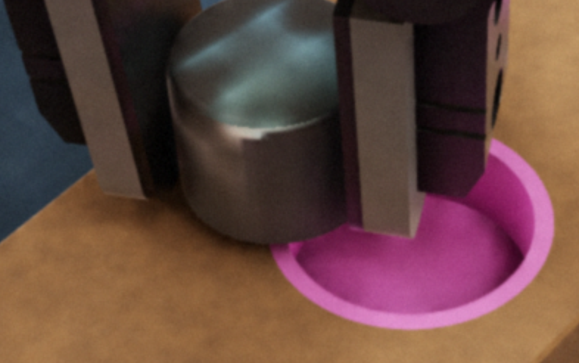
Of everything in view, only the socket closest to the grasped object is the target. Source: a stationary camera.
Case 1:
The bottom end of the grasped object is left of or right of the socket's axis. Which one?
Left
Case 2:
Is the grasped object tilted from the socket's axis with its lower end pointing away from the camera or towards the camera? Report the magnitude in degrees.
1 degree away
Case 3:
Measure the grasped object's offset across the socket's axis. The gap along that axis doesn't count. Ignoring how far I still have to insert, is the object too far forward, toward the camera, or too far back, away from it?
It's too far back.
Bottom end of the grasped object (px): (279, 170)
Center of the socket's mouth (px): (408, 218)
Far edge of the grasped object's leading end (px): (278, 101)
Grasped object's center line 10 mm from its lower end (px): (273, 108)
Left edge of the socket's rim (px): (284, 223)
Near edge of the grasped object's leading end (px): (280, 245)
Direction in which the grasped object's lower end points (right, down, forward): [0.11, 0.69, 0.71]
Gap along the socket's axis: 2.4 mm
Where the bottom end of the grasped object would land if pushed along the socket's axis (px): (280, 185)
